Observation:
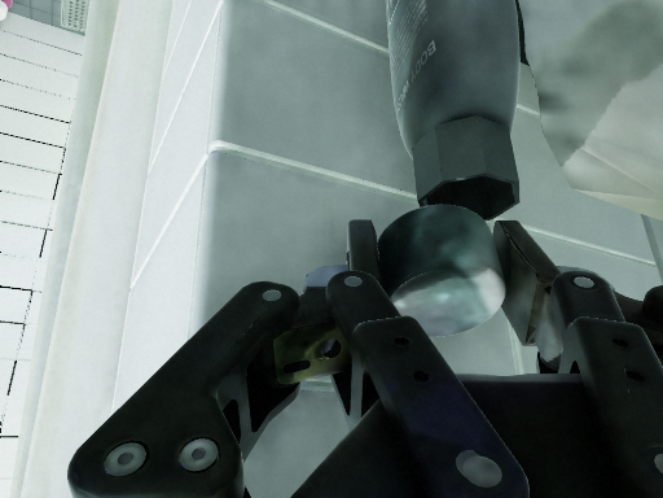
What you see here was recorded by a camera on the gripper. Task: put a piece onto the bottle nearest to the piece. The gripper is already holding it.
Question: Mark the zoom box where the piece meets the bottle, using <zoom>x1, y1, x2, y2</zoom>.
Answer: <zoom>290, 110, 560, 380</zoom>
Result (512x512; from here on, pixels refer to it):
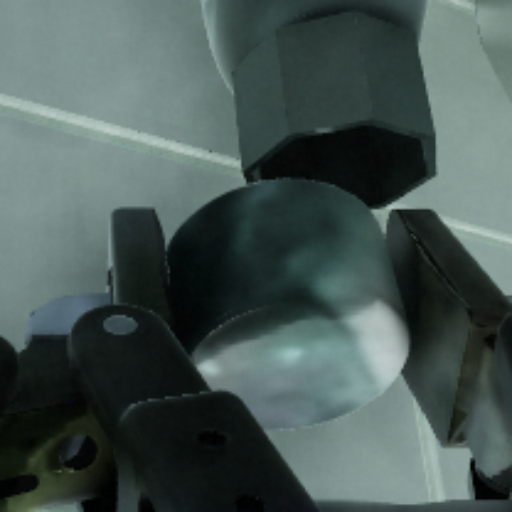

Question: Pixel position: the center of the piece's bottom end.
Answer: x=270, y=253

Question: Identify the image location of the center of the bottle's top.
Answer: x=341, y=174

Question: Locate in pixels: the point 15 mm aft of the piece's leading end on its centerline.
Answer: x=283, y=325

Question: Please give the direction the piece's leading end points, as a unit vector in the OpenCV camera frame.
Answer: [-0.01, -0.75, 0.66]

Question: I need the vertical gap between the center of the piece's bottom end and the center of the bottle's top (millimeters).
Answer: 9.1

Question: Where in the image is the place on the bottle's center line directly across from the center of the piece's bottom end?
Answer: x=349, y=224

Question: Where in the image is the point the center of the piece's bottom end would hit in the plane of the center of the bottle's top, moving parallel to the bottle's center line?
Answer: x=264, y=204

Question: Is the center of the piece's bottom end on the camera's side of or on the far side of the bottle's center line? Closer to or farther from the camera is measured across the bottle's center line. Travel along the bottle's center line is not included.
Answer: Far side

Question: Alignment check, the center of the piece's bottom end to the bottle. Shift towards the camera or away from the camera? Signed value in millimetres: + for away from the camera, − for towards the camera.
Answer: -6.8

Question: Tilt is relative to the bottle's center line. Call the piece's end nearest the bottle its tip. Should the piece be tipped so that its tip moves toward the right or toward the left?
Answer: Its tip should move toward the right.

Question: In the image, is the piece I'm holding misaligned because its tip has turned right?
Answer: No

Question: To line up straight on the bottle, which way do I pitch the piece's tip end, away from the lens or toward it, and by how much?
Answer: Toward the lens, 16.4°

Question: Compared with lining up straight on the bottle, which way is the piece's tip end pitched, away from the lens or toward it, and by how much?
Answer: Away from the lens, 16.4°

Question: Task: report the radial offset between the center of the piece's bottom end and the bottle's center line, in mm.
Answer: 14.5
